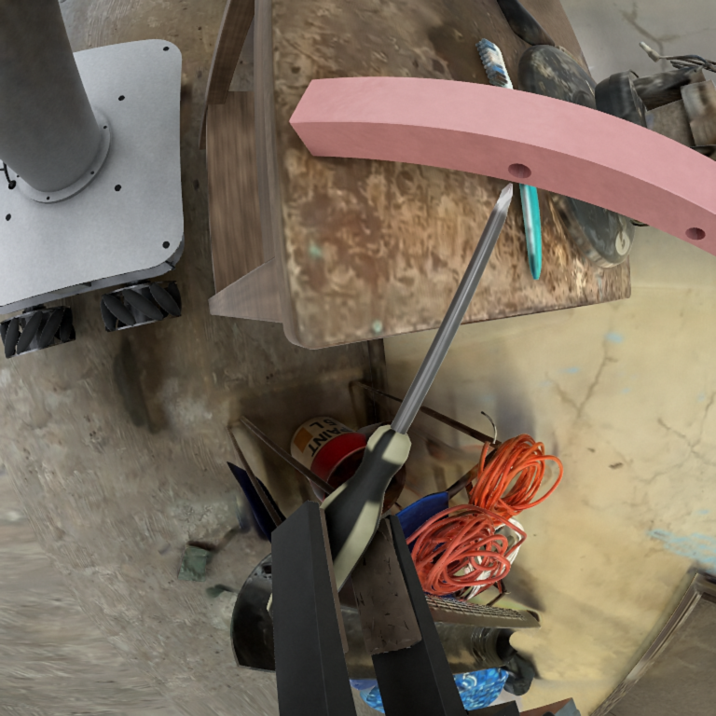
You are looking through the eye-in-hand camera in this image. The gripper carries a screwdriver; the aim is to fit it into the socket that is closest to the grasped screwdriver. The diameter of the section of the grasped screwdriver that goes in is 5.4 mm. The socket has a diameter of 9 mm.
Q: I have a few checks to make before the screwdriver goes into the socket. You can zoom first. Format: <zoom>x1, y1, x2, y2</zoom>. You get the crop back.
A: <zoom>450, 100, 620, 270</zoom>
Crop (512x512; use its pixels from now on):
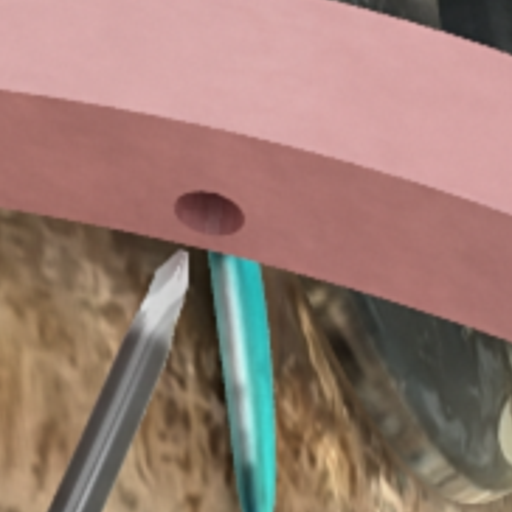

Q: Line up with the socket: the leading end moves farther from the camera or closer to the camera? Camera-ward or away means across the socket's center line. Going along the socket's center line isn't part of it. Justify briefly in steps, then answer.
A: Leading end at (184, 252), socket at (209, 214)
Gap along the axis ≈ 9.8 mm
Pushed straight in, it lands at (194, 190)
Its miss has a component of 20.1 px closer to the camera
Scale that way ≈ 4.85 px/mm
Offset = 20.1 / 4.85 = 4.1 mm
Answer: farther

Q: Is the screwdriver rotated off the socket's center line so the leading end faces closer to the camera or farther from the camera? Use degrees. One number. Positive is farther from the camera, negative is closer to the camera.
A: 0

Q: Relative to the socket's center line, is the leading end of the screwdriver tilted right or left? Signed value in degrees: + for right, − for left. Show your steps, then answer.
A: Leading end at (184, 252)
30 mm back along its center line: (95, 465)
If it were straight, that would be at (140, 478)
The difference has a component of 46.9 px left
At about 9.4 px/mm, that's 46.9 / 9.4 = 5.0 mm
Its rear end leans asin(5.0 / 30) = 10° that way, so its leading end points right
Answer: 10
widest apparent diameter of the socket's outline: 73 px
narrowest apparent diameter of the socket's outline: 42 px
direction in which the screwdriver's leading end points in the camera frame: [0.44, -0.90, -0.04]
